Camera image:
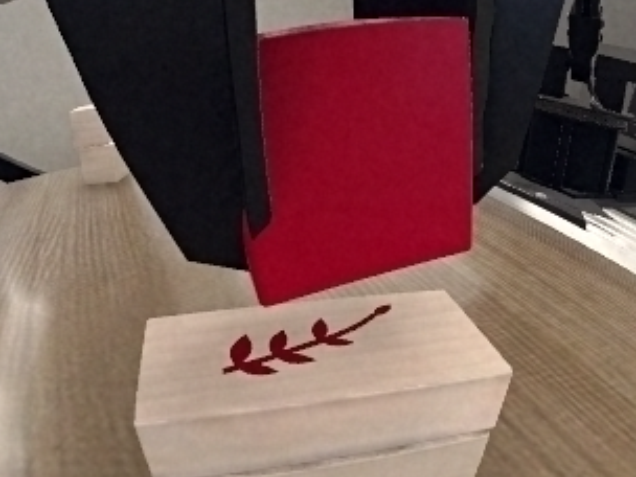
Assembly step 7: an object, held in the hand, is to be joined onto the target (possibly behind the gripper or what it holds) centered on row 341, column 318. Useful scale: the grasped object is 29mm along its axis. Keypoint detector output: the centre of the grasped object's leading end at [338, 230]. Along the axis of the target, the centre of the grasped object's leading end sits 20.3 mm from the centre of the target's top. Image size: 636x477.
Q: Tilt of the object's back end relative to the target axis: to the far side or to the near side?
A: Near side
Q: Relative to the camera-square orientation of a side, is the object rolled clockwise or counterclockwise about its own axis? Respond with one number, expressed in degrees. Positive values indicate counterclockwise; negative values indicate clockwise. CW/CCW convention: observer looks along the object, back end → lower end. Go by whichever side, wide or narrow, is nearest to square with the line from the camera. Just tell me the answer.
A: 15
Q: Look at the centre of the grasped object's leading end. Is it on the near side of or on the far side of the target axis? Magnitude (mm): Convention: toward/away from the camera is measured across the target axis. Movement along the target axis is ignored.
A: Near side, 0.9 mm
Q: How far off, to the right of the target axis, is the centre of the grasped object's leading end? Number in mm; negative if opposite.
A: 2.5
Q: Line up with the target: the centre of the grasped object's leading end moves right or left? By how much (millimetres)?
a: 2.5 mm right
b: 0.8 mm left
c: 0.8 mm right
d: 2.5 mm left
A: d
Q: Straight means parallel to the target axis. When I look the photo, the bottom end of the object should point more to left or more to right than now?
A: left
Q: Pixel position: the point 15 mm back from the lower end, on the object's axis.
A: [324, 132]
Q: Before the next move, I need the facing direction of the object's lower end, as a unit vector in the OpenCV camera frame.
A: [0.10, 0.75, 0.65]
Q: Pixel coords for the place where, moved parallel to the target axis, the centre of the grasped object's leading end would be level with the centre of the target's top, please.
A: [333, 344]
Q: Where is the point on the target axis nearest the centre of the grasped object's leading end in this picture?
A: [321, 228]
